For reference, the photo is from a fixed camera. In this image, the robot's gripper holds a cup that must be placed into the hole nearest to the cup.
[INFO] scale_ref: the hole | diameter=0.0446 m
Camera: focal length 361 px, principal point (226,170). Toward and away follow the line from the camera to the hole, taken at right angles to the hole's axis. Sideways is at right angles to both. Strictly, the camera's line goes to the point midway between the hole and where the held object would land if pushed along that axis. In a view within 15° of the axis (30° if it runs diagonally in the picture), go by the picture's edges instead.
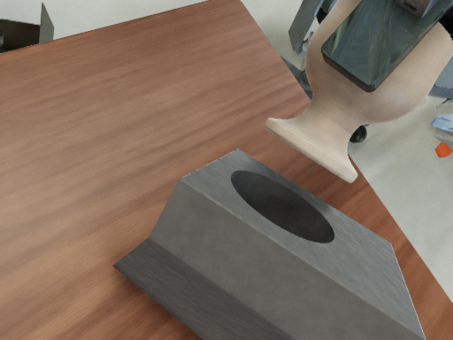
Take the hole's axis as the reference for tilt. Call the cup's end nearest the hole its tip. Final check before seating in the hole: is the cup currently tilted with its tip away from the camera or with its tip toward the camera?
It is tilted with its tip 10.1° toward the camera.
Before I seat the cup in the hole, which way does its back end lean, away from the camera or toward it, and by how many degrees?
Away from the camera, by 10.1 degrees.
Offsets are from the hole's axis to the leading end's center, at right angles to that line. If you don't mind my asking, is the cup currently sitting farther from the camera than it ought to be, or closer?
farther
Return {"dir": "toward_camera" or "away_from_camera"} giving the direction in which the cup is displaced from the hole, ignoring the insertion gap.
{"dir": "away_from_camera"}
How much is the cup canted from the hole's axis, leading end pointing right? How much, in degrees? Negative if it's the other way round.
-1.6
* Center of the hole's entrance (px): (282,203)
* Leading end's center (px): (306,155)
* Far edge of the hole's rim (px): (290,189)
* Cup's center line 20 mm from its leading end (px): (335,112)
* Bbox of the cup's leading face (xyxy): [263, 127, 351, 184]
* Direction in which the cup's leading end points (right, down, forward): [-0.54, 0.83, 0.14]
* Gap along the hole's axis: 18 mm
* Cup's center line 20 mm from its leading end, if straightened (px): (334,111)
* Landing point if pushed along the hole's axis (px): (282,191)
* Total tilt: 10.3°
